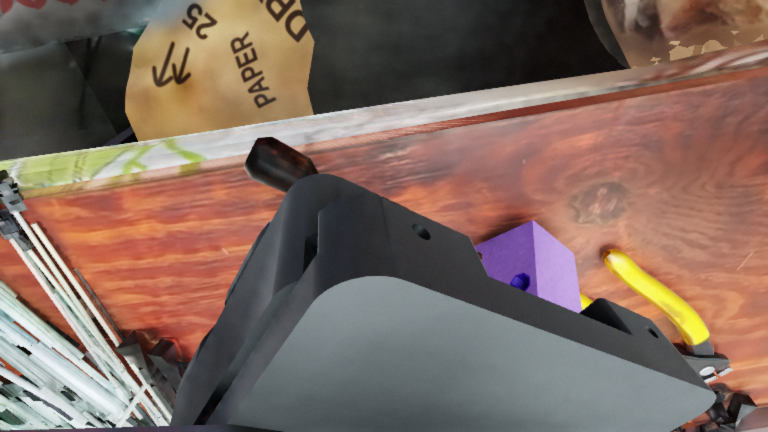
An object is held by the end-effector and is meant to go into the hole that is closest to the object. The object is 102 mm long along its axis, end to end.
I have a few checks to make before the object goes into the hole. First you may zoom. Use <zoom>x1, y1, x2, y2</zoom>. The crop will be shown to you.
<zoom>460, 230, 570, 340</zoom>
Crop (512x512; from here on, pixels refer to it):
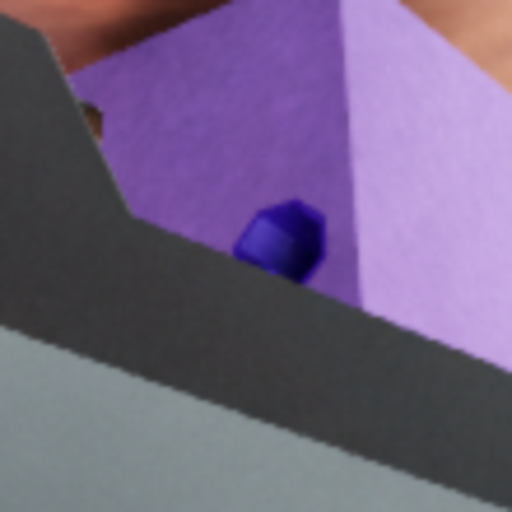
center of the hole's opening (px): [279, 251]
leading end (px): [77, 140]
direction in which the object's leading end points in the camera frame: [0.86, 0.41, 0.30]
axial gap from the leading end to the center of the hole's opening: 28.4 mm
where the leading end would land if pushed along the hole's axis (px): [266, 270]
